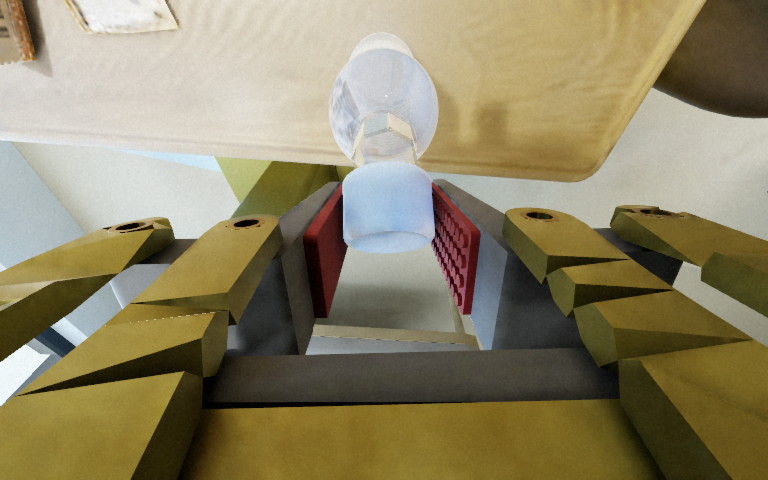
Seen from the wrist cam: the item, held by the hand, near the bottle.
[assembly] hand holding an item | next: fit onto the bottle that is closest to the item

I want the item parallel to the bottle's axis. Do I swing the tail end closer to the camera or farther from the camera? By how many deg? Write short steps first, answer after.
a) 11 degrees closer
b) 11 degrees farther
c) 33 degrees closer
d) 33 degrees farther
Leading end at (386, 184)
20 mm back along its center line: (389, 236)
If it were straight, that would be at (387, 215)
The difference has a component of 26.6 px farther from the camera
At about 2.45 px/mm, that's 26.6 / 2.45 = 10.9 mm
Its tail end leans asin(10.9 / 20) = 33° that way, so its leading end points closer to the camera
Final answer: c
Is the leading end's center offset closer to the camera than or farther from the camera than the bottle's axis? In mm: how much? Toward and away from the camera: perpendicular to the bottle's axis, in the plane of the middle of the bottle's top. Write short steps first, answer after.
Leading end at (386, 184), bottle at (385, 162)
Gap along the axis ≈ 11.3 mm
Pushed straight on, it lands at (386, 170)
Its miss has a component of 8.0 px farther from the camera
Scale that way ≈ 2.4 px/mm
Offset = 8.0 / 2.4 = 3.3 mm
Final answer: 3.3 mm farther
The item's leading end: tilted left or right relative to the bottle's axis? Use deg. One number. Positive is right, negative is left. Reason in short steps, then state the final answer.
Leading end at (386, 184)
20 mm back along its center line: (389, 236)
If it were straight, that would be at (387, 215)
The difference has a component of 1.3 px right
At about 3.07 px/mm, that's 1.3 / 3.07 = 0.4 mm
Its tail end leans asin(0.4 / 20) = 1° that way, so its leading end points left
Final answer: -1
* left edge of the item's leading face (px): (343, 186)
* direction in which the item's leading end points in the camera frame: [-0.04, -0.96, 0.29]
